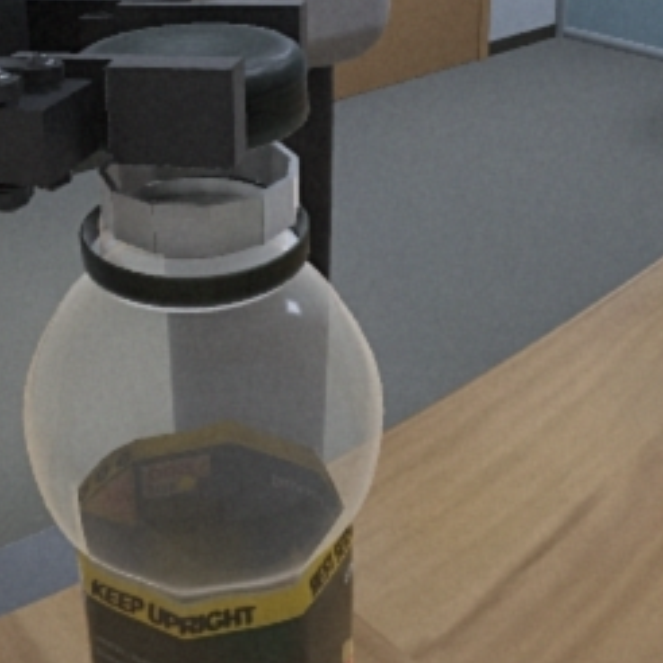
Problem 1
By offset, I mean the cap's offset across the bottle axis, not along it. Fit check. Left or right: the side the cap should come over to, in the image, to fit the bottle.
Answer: Right
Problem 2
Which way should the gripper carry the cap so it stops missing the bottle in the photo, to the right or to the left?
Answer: It should carry it to the right.
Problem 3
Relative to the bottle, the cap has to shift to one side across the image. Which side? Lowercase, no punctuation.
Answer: right
